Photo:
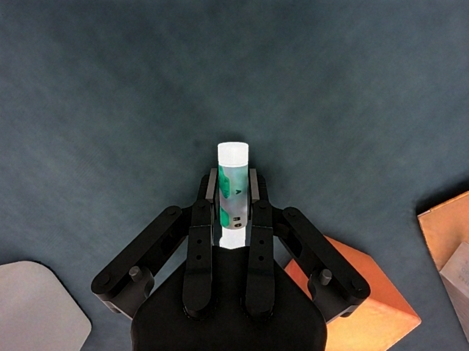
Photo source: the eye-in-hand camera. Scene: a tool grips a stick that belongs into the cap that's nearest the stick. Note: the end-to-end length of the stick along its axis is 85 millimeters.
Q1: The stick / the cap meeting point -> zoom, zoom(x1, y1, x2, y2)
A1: zoom(170, 180, 280, 290)
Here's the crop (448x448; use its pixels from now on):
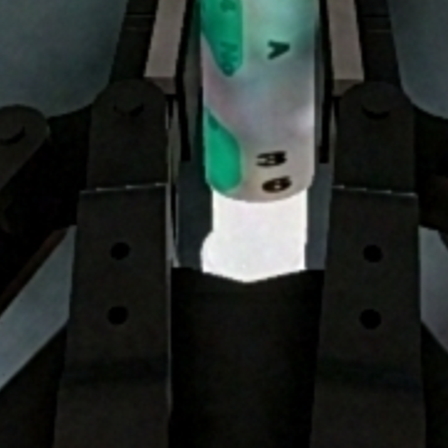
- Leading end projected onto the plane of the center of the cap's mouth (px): [260, 262]
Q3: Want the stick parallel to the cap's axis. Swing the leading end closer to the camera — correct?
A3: No
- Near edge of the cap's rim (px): [254, 280]
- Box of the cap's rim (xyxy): [208, 220, 297, 280]
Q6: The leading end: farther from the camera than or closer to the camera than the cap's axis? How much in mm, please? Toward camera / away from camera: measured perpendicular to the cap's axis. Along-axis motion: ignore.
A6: Closer, 5 mm
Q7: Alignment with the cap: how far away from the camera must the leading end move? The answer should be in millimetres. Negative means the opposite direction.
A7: 5
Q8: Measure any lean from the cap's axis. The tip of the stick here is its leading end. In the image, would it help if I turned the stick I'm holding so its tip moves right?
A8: Yes
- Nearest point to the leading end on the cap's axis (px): [251, 225]
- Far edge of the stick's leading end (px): [258, 213]
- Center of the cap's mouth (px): [253, 248]
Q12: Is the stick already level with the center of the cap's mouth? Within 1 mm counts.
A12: No
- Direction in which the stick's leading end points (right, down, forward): [0.01, 0.95, 0.31]
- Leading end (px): [259, 239]
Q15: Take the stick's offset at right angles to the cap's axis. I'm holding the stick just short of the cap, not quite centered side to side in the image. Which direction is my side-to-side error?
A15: Rightward.
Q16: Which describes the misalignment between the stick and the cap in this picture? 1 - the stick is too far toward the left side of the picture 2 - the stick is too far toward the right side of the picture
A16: 2
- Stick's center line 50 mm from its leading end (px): [258, 28]
